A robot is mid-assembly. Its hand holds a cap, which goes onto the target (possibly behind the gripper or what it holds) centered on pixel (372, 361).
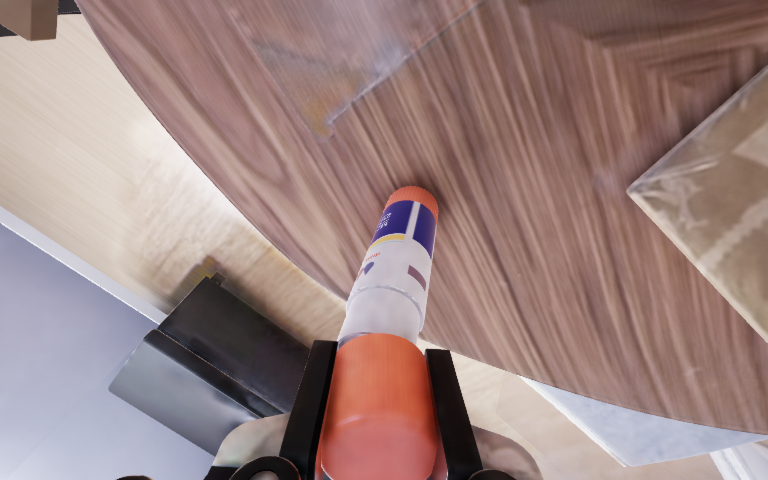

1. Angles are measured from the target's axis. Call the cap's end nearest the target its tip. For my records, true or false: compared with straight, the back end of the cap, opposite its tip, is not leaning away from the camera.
True
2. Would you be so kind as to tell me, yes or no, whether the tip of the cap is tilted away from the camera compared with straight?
Yes
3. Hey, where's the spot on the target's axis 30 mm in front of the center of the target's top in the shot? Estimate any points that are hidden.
(344, 468)
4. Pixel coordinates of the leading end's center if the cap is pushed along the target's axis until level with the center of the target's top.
(382, 357)
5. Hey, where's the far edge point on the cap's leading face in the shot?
(371, 405)
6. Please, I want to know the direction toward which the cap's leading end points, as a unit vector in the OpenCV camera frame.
[-0.01, -0.42, 0.91]
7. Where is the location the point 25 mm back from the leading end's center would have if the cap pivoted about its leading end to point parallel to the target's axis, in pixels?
(357, 463)
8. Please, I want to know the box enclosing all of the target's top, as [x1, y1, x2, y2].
[332, 332, 412, 388]
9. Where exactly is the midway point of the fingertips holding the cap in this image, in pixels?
(379, 372)
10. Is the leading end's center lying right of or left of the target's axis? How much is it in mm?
right, 2.5 mm
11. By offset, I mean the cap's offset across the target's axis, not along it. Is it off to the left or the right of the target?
right
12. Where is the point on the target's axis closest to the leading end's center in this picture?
(368, 374)
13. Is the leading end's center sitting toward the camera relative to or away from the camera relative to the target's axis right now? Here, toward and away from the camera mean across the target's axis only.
toward
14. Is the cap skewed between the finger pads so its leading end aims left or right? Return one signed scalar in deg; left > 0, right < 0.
1
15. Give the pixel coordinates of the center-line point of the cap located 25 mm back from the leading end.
(379, 457)
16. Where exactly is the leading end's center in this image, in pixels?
(379, 371)
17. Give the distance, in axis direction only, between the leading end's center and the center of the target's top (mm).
4.7 mm
